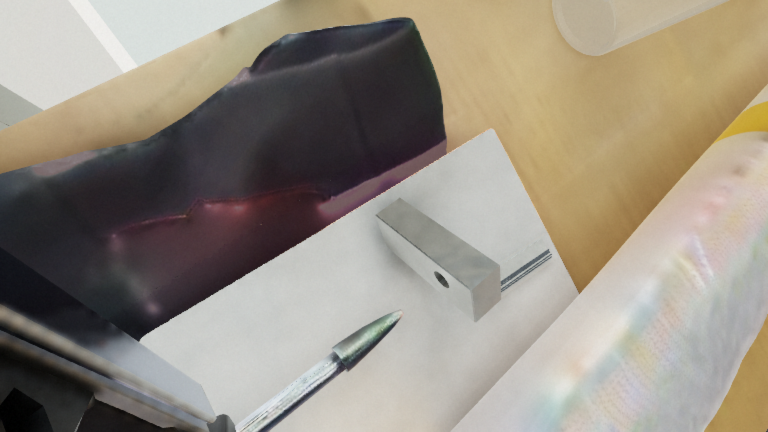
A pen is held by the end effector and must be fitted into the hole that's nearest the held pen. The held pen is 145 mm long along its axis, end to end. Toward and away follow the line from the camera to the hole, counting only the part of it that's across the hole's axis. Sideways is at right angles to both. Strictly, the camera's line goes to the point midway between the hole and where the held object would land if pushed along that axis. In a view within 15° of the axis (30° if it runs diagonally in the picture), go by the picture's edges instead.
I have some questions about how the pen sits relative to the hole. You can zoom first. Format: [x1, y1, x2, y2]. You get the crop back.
[330, 220, 480, 370]
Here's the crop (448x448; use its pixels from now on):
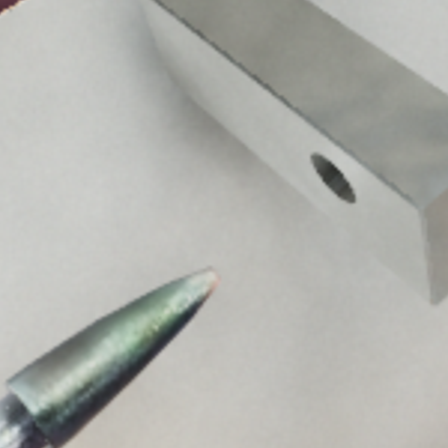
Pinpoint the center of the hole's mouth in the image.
(333, 178)
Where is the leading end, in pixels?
(215, 273)
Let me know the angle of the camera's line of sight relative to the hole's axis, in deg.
71 deg
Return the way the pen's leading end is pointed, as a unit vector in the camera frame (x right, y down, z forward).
[0.77, -0.48, 0.42]
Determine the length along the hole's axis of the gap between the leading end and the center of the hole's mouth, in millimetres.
19.4 mm
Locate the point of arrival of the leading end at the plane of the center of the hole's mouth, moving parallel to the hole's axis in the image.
(324, 182)
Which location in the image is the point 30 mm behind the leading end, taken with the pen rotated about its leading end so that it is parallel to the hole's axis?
(26, 431)
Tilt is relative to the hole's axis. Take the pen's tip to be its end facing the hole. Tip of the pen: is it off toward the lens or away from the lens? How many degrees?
Away from the lens, 8°
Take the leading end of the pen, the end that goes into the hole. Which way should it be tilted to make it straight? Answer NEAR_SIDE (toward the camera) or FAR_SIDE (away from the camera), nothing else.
NEAR_SIDE
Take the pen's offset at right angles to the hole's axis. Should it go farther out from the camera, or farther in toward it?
Farther in toward the camera, 3.7 mm.
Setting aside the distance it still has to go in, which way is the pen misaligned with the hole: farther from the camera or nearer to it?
Farther
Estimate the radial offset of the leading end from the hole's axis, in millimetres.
3.8 mm
